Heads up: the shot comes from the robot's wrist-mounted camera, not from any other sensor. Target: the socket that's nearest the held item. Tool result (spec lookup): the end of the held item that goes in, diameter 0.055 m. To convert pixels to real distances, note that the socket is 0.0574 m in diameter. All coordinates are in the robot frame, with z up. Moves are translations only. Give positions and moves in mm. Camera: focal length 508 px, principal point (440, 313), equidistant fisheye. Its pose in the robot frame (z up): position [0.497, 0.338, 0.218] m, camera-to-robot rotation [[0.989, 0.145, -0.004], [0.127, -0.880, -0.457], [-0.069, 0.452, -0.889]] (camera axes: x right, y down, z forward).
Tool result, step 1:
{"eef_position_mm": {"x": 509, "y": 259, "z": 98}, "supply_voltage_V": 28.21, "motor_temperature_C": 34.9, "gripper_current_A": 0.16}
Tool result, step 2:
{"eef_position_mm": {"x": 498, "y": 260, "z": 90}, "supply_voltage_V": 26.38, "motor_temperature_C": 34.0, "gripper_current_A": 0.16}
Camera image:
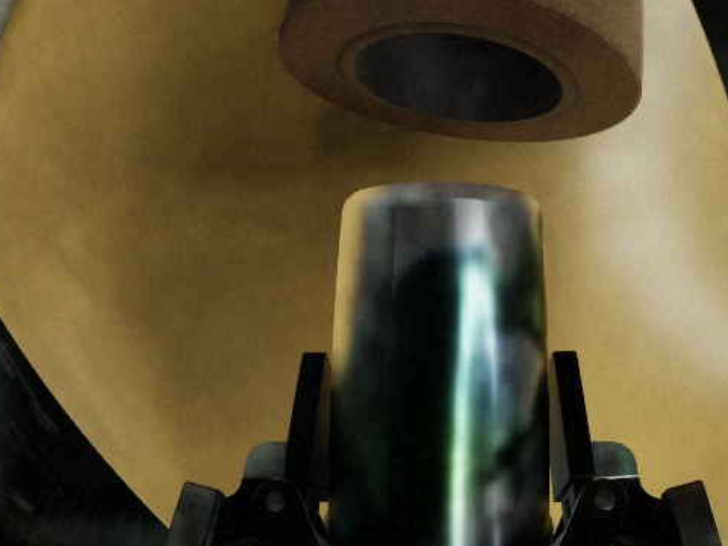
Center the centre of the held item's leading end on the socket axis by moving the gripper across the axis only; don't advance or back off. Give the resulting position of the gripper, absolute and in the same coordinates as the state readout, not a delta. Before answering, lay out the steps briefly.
Now at {"x": 498, "y": 260, "z": 90}
Move by {"x": -1, "y": 0, "z": 0}
x: 498 - 1 = 497
y: 260 + 0 = 260
z: 90 + 0 = 90
Answer: {"x": 497, "y": 260, "z": 90}
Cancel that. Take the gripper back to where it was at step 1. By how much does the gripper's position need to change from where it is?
{"x": 11, "y": -1, "z": 8}
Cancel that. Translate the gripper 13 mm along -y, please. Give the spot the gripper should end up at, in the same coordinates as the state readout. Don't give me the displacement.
{"x": 498, "y": 247, "z": 90}
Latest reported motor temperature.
34.0 C
